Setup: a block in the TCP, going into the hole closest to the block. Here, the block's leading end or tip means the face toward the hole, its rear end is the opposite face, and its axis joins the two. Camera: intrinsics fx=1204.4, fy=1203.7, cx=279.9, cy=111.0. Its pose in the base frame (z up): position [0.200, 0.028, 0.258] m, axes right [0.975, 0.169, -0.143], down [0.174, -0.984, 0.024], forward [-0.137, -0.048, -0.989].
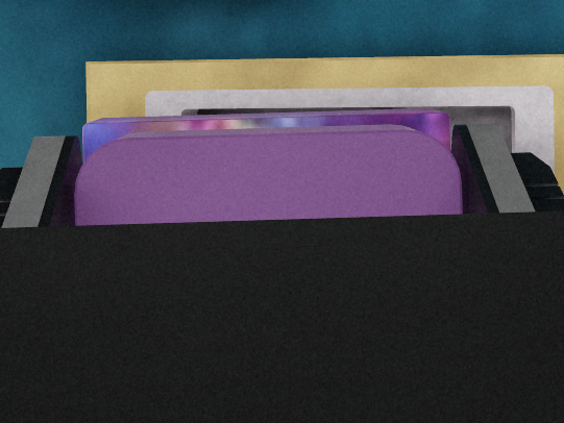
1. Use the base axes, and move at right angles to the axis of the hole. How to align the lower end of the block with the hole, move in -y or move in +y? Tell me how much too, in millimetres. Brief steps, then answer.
Move right ≈ 13.5 mm, along [0.99, 0.17, 0.00]
Move down in the image ≈ -0.4 mm, along [0.17, -0.99, 0.00]
y: 13.5 × 0.17 + -0.4 × -0.99 = 2.7 mm
Answer: +y, 2.7 mm

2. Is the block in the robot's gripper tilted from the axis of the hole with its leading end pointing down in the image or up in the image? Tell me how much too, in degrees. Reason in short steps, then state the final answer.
Leading end at (268, 198)
30 mm back along its center line: (268, 217)
If it were straight, that would be at (239, 216)
The difference has a component of 1.0 px down in the image
At about 6.3 px/mm, that's 1.0 / 6.3 = 0.2 mm
Its rear end leans asin(0.2 / 30) = 0° that way
Answer: 0 degrees

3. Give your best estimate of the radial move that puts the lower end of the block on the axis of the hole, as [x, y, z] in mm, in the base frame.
[13.3, 2.7, 0.0]

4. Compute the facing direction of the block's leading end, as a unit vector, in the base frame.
[-0.16, -0.02, -0.99]

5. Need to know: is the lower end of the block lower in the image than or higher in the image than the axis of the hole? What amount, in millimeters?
lower, 0.4 mm

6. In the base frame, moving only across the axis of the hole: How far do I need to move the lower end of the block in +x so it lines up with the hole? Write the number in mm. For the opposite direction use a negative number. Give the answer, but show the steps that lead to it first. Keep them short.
Move right ≈ 13.5 mm, along [0.99, 0.17, 0.00]
Move down in the image ≈ -0.4 mm, along [0.17, -0.99, 0.00]
x: 13.5 × 0.99 + -0.4 × 0.17 = 13.3 mm
Answer: 13.3

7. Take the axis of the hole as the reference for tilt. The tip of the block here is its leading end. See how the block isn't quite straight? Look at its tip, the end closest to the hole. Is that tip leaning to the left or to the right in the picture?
Left

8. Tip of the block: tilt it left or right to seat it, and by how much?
Right by 9°

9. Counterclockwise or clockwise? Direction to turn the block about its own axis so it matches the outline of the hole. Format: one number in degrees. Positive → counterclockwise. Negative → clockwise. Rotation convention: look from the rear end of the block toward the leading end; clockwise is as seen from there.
-1

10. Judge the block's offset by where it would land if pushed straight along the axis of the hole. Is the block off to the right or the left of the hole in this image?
The left

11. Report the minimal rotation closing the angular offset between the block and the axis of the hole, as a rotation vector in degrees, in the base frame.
[1, -9, 0]

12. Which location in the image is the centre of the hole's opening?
(345, 193)

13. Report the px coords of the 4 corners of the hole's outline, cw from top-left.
(180, 108), (515, 105), (516, 280), (182, 277)

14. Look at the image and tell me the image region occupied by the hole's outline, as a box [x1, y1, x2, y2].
[180, 105, 516, 280]

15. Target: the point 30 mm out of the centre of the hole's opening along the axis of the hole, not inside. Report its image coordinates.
(329, 210)

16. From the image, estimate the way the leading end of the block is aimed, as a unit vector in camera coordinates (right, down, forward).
[-0.01, -0.03, 1.00]

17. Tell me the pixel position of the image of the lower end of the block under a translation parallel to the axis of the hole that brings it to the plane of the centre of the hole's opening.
(274, 194)
